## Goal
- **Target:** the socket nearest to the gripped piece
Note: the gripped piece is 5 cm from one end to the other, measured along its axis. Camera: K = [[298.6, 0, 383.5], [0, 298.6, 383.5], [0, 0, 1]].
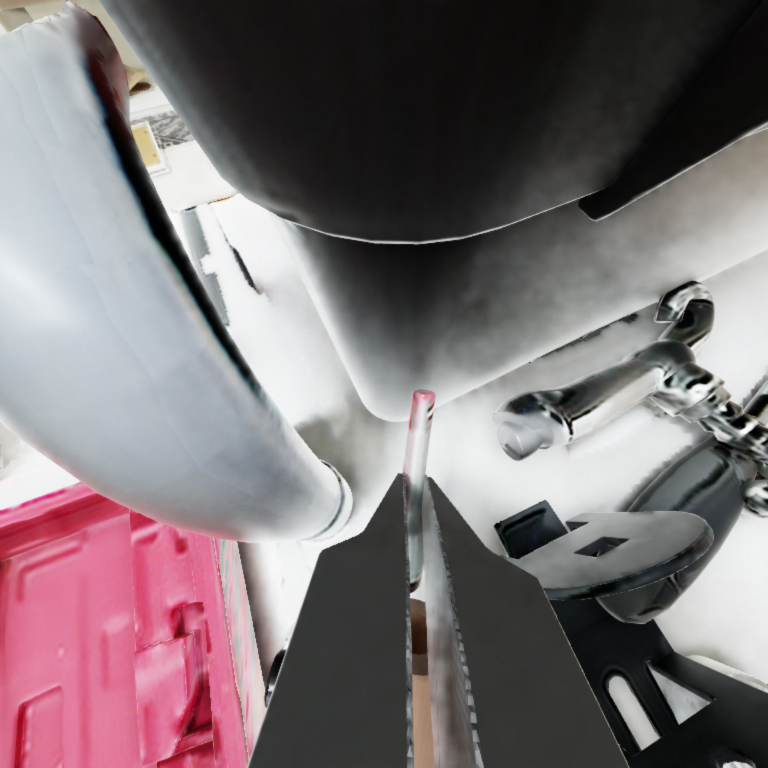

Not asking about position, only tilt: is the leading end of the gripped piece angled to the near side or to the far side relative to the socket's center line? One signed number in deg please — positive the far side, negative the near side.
4

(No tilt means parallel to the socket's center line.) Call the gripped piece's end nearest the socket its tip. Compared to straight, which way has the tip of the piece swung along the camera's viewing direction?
Away from the camera

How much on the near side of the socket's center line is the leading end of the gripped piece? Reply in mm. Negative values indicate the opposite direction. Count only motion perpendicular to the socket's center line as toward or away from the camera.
-10

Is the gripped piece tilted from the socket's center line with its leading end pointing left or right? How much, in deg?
0°

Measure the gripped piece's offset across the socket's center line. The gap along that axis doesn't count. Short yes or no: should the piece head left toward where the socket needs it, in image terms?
No

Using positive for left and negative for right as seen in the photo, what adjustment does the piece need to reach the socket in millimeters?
-4 mm
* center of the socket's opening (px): (412, 630)
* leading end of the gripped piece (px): (402, 580)
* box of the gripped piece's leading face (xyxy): [383, 567, 420, 596]
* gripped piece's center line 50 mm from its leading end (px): (427, 391)
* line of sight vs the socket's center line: 48°
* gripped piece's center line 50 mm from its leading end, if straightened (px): (428, 390)
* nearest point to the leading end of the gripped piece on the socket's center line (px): (415, 615)
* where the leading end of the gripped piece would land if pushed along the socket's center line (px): (400, 594)
